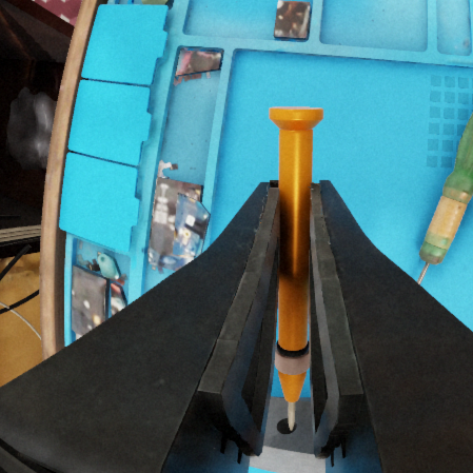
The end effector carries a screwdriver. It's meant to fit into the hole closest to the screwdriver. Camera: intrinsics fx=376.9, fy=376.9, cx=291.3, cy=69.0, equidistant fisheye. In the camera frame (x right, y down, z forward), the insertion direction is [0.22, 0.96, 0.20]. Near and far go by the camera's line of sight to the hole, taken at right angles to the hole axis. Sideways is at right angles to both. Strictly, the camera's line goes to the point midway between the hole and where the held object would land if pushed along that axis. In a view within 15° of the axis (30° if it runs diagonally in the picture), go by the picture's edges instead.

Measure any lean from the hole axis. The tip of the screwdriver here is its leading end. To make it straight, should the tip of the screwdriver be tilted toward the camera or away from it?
The tip should be tilted 7° away from the camera.

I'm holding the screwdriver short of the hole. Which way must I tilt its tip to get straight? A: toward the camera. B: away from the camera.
B

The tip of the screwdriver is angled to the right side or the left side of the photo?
It is angled to the left side.

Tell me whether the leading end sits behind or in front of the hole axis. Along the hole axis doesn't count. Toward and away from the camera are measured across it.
In front

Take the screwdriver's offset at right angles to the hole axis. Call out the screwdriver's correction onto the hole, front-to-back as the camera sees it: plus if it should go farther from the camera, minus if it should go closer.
+6 mm

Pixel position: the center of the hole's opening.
(286, 426)

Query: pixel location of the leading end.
(291, 429)

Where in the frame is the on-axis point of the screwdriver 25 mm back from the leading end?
(292, 384)

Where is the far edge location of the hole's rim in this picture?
(282, 419)

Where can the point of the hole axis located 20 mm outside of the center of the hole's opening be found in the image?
(272, 404)

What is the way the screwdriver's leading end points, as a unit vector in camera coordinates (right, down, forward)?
[-0.01, 1.00, -0.05]

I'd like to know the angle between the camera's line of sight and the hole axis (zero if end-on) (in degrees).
27

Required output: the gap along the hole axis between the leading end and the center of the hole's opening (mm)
7

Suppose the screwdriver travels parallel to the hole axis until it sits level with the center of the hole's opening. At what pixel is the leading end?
(295, 436)
